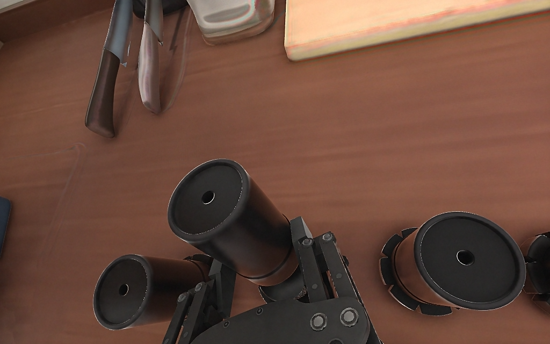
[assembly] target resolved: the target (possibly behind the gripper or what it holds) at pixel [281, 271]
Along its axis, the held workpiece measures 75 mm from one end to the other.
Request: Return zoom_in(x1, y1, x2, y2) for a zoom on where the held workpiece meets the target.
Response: zoom_in(160, 164, 340, 344)
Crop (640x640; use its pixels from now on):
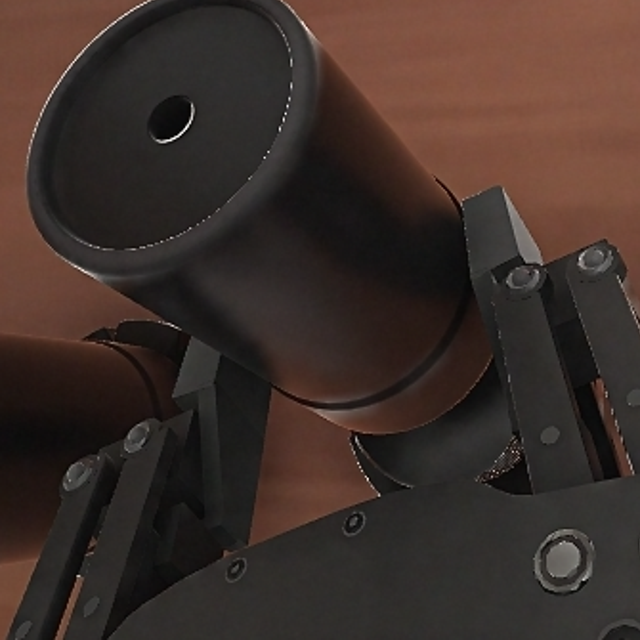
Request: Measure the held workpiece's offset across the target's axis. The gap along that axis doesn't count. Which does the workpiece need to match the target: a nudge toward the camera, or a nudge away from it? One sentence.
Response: It needs a nudge toward the camera.
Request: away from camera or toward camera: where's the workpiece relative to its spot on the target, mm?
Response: away from camera, 7.9 mm
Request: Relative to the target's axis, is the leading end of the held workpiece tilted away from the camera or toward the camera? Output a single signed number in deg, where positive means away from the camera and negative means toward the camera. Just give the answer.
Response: -8
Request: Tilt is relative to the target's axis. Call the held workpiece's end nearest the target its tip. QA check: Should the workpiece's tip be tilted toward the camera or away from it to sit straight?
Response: The tip should be tilted 8° away from the camera.
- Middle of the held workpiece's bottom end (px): [391, 308]
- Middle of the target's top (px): [430, 383]
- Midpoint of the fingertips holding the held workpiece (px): [364, 288]
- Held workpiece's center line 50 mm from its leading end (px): [260, 195]
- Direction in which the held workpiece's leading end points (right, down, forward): [0.36, 0.55, 0.75]
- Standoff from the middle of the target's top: 10.7 mm
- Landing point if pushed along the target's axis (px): [408, 315]
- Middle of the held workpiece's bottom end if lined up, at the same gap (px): [415, 380]
